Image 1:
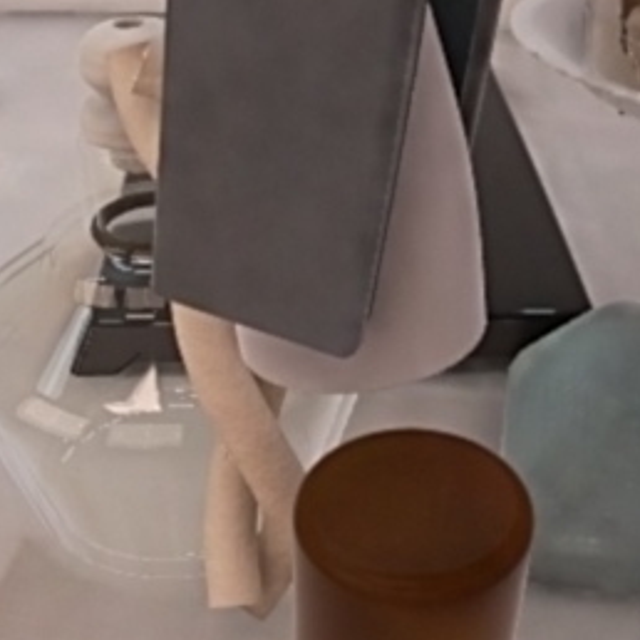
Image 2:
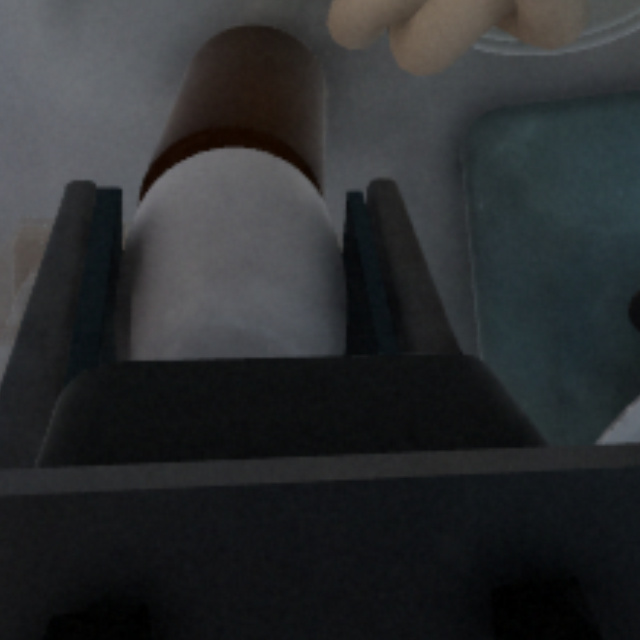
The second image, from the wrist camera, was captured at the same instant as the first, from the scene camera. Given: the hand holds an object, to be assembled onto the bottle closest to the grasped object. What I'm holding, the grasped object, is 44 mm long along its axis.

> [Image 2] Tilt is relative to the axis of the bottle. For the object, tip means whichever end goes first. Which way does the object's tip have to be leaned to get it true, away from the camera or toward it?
Toward

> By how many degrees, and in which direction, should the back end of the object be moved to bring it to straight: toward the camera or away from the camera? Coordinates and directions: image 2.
10.0°, away from the camera

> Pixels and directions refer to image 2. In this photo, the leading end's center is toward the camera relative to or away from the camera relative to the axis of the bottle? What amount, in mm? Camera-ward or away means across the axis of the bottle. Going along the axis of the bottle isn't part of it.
toward, 8.4 mm

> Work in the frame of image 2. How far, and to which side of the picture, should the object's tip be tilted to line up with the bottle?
3.1° to the right

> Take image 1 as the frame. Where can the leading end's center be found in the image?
[362, 331]

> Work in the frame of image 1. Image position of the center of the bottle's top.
[415, 495]

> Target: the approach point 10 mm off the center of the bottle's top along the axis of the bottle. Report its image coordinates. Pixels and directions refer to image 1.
[420, 434]

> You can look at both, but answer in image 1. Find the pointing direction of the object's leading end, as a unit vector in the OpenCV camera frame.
[0.21, 0.88, 0.44]

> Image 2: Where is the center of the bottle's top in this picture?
[231, 220]

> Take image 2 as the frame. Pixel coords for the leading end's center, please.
[232, 244]

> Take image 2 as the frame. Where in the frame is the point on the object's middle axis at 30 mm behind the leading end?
[232, 337]

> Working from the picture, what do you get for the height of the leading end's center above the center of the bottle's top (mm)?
22.1 mm

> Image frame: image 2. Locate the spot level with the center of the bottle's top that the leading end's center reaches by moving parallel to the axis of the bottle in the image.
[243, 176]

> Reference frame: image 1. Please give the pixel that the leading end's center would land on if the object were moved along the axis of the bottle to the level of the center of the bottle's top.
[359, 472]

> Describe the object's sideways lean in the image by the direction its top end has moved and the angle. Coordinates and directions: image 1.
Left, 8.0°

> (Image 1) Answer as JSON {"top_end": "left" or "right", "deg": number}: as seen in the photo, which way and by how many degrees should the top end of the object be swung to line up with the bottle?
{"top_end": "right", "deg": 8.0}
